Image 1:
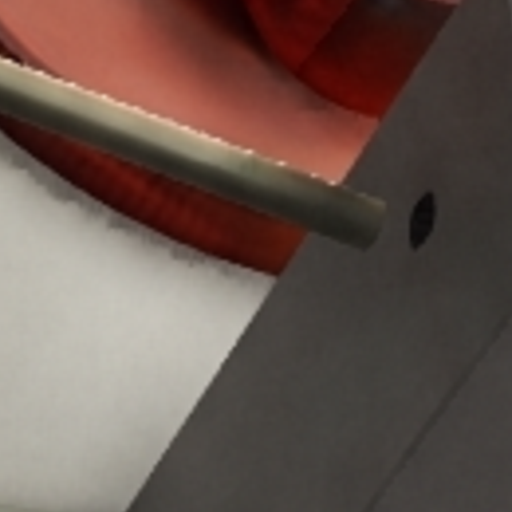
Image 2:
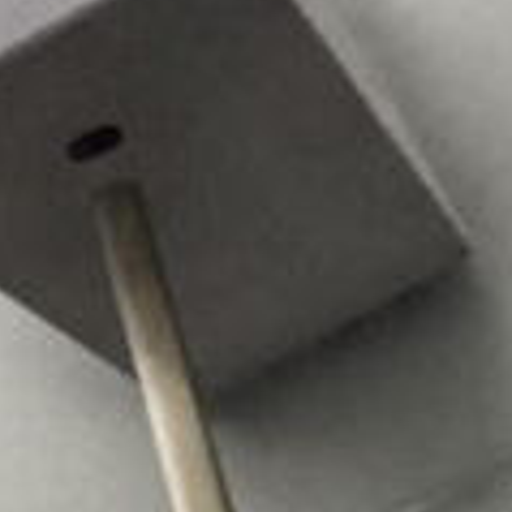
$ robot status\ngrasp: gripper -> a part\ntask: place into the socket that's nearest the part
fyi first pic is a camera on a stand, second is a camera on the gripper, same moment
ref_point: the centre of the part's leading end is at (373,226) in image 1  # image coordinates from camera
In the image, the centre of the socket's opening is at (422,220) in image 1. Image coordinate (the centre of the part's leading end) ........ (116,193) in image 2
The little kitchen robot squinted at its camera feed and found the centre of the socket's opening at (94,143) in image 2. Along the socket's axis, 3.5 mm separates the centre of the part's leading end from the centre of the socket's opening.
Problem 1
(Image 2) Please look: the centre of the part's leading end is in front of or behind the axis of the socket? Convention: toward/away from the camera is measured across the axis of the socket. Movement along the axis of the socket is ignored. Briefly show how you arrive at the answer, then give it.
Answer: Image 2: leading end at (116,193), socket at (94,143)
Image 1: leading end at (373,226), socket at (422,220)
Let g be the gap along the axis, d the offset away from image 2's camera, and s the offset to the right in image 2
s ≈ 0.1 mm
In image 2 it looks 4.4 mm out along the axis: 0.9 g + 0.43 d = 4.4
In image 1 it looks 1.7 mm across the axis (down is positive): 0.6 d + 0.8 s = 1.7
Solving: g = 3.6 mm, d = 2.7 mm
Answer: Behind
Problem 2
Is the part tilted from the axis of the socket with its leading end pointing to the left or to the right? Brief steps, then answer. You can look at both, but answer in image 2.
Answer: Leading end at (116,193)
20 mm back along its center line: (183,436)
If it were straight, that would be at (211,425)
The difference has a component of 30.1 px to the left
At about 13.19 px/mm, that's 30.1 / 13.19 = 2.3 mm
Its back end leans asin(2.3 / 20) = 7° that way, so its leading end points to the right
Answer: Right
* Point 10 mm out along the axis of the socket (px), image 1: (322,193)
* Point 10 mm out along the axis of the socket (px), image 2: (139,252)
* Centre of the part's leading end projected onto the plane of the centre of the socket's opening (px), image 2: (100,156)
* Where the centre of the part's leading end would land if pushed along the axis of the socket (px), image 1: (408,235)
